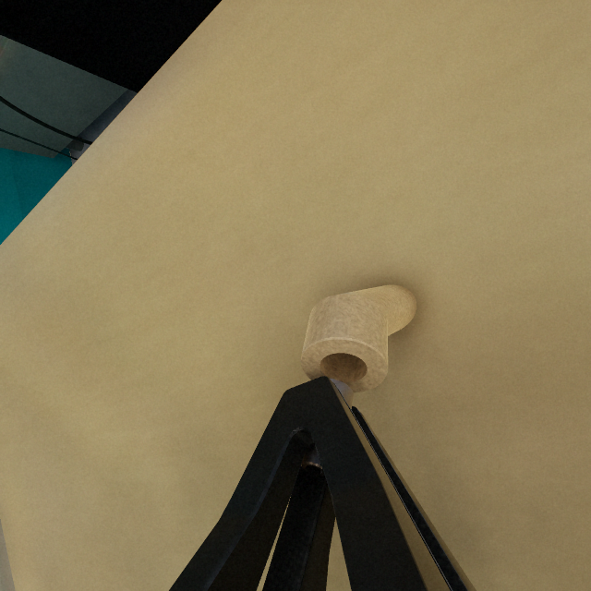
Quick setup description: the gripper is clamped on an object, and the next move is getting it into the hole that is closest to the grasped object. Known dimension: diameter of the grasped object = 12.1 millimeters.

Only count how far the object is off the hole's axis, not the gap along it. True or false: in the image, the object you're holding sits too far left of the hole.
True

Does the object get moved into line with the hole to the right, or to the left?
right

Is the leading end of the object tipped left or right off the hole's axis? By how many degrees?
Right, 6.1 deg

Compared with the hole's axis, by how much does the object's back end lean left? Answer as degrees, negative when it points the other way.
6.1

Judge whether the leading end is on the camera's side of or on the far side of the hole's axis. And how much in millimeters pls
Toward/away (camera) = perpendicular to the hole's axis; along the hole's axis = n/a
Far side, 6.6 mm

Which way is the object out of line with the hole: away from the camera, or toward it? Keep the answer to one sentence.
It is out of line away from the camera.

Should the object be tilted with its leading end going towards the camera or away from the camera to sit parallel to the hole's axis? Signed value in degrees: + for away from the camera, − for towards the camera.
2.5

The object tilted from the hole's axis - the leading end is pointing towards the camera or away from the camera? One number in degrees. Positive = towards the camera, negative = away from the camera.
2.5
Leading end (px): x=333, y=388
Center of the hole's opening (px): x=343, y=368
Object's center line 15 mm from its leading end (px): x=321, y=437
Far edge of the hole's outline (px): x=341, y=381
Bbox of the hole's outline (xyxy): [319, 352, 367, 381]
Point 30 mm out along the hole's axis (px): x=331, y=477
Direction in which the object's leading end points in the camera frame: [0.28, -0.68, 0.68]
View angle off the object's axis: 58.8 deg
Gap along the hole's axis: 2.7 mm
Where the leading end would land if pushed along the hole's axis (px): x=334, y=380
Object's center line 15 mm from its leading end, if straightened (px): x=327, y=437
